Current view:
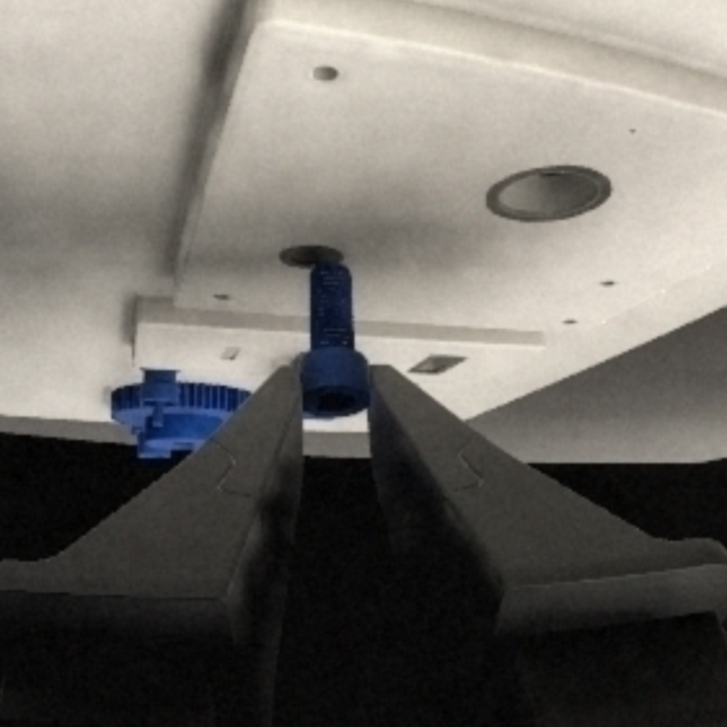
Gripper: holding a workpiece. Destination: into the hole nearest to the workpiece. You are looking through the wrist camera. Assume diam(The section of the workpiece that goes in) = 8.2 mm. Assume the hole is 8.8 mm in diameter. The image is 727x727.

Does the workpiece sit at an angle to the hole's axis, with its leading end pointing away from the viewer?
Yes

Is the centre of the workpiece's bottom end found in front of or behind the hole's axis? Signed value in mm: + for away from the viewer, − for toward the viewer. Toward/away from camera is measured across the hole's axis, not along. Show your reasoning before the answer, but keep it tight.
Leading end at [330, 274], hole at [311, 257]
Gap along the axis ≈ 3.5 mm
Pushed straight in, it lands at [330, 257]
Its miss has a component of 0.1 px away from the viewer
Scale that way ≈ 1.85 px/mm
Offset = 0.1 / 1.85 = 0.1 mm
Answer: +0.1

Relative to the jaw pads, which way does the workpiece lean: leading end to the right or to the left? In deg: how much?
0°

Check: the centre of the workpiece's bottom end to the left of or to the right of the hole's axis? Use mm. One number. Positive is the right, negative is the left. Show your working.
Leading end at [330, 274], hole at [311, 257]
Gap along the axis ≈ 3.5 mm
Pushed straight in, it lands at [330, 257]
Its miss has a component of 18.8 px to the right
Scale that way ≈ 5.09 px/mm
Offset = 18.8 / 5.09 = 3.7 mm
Answer: +3.7
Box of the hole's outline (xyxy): [289, 249, 333, 265]
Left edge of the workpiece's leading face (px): [309, 274]
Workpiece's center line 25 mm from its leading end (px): [334, 387]
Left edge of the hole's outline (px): [288, 257]
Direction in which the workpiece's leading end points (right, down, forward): [-0.06, -0.82, 0.57]
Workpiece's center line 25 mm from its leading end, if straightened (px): [332, 400]
